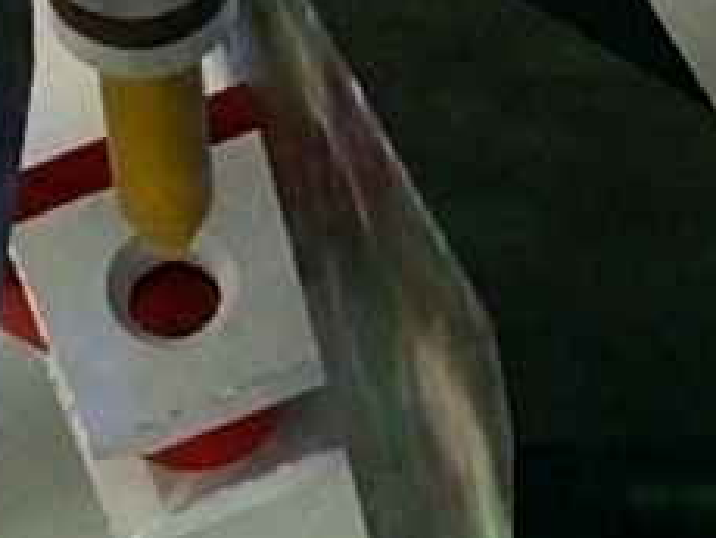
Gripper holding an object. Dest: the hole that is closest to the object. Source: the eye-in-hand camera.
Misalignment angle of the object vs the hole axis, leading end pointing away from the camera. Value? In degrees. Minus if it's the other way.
-3
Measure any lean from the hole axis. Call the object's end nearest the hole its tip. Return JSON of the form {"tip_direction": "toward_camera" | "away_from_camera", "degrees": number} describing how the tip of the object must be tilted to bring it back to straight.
{"tip_direction": "away_from_camera", "degrees": 3}
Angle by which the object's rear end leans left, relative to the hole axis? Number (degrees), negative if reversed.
-1
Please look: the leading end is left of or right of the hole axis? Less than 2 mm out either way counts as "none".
none
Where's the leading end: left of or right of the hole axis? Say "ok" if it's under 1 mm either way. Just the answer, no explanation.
ok
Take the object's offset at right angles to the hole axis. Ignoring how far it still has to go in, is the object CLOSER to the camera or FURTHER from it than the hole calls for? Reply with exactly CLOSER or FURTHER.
CLOSER
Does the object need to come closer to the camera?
No.
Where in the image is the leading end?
(170, 242)
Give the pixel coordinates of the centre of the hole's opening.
(170, 286)
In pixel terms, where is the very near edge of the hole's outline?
(179, 340)
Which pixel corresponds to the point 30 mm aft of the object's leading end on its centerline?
(146, 40)
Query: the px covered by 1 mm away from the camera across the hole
10.7
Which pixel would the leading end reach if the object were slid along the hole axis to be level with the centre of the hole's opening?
(182, 313)
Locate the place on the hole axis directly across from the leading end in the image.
(158, 213)
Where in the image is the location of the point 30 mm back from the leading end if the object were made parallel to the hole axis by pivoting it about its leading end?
(141, 60)
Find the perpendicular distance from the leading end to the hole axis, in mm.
2.8 mm
